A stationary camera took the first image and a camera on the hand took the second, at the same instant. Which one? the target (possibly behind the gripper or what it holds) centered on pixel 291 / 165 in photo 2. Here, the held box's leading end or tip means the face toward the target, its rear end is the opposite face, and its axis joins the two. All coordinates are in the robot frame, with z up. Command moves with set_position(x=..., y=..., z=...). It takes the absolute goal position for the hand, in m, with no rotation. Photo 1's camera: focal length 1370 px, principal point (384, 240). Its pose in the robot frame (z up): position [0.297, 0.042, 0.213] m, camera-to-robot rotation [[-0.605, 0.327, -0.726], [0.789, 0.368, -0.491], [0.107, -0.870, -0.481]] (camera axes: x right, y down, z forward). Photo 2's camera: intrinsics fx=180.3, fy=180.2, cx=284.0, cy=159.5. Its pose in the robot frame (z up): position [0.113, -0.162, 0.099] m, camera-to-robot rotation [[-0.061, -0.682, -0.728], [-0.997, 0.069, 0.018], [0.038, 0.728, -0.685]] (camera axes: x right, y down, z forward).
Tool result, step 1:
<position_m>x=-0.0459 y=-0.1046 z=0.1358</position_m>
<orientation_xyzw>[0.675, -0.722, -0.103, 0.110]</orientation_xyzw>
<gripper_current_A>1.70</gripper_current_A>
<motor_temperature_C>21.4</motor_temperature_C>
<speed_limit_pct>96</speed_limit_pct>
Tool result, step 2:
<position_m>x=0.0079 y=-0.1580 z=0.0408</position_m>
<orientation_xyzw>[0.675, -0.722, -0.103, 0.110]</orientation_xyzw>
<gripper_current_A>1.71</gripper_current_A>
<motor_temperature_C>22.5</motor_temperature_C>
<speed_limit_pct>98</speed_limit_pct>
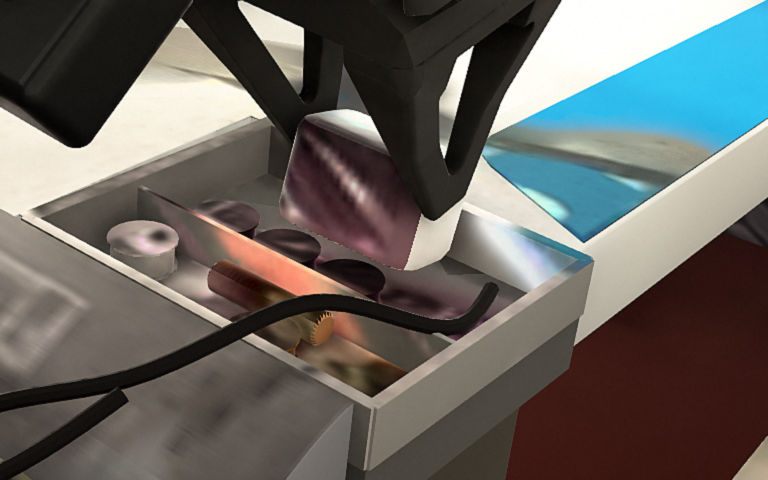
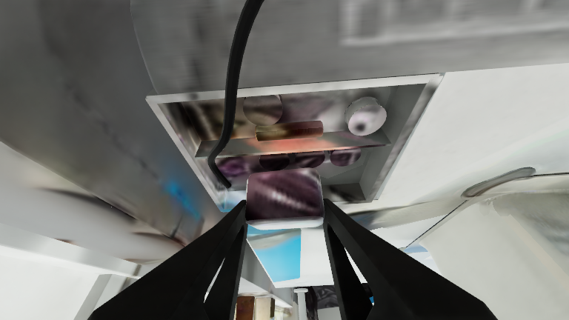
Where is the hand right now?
x=0.0079 y=-0.1580 z=0.0408
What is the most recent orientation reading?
[0.675, -0.722, -0.103, 0.110]
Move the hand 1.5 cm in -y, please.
set_position(x=0.0079, y=-0.1730, z=0.0408)
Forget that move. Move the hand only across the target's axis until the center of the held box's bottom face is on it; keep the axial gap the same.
set_position(x=0.0031, y=-0.1641, z=0.0408)
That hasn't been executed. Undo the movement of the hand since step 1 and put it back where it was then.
set_position(x=-0.0459, y=-0.1046, z=0.1358)
